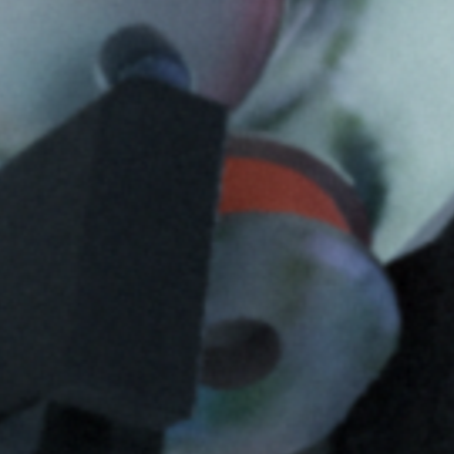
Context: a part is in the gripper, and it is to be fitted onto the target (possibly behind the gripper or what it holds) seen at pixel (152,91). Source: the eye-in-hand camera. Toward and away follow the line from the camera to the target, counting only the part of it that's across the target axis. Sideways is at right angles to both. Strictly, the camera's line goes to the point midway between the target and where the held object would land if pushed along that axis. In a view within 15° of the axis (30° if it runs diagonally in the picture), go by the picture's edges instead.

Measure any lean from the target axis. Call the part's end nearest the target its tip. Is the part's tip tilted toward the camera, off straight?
Yes.

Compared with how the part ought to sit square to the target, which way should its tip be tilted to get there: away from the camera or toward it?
Away from the camera

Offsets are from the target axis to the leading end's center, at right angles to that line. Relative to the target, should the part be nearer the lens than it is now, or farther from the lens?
Nearer

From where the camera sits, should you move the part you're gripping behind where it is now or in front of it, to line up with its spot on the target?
In front

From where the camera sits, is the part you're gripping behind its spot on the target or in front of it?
Behind

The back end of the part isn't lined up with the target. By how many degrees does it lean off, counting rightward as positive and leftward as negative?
-11°
